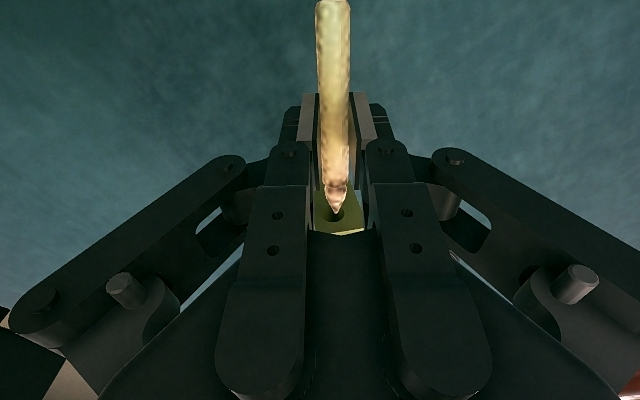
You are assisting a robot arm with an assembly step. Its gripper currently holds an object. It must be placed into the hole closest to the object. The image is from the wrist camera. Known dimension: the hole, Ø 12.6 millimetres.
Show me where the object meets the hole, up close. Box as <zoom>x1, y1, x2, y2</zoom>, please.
<zoom>260, 120, 390, 250</zoom>
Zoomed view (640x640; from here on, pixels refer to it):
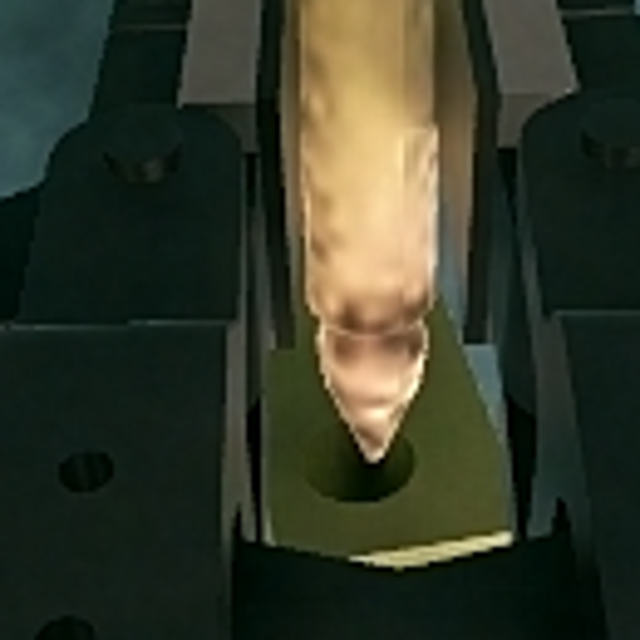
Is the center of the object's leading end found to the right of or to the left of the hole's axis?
Right
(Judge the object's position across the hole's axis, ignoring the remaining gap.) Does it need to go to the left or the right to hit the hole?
left
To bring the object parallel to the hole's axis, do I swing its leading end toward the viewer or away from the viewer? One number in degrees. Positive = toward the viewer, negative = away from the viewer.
-10
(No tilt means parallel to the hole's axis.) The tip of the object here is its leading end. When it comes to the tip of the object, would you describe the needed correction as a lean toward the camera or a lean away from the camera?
Away
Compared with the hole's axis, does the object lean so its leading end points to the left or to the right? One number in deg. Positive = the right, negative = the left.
0
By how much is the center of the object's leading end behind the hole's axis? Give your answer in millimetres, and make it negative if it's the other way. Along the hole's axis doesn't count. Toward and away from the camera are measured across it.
-2
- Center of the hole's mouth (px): (357, 460)
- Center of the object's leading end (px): (373, 456)
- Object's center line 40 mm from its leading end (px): (367, 99)
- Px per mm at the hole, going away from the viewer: 6.6
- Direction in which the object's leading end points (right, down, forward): [0.04, 0.83, 0.55]
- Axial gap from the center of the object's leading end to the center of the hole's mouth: 3 mm
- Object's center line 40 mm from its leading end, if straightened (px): (371, 134)
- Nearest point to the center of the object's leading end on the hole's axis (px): (357, 441)
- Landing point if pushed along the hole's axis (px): (373, 475)
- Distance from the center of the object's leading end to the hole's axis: 3 mm
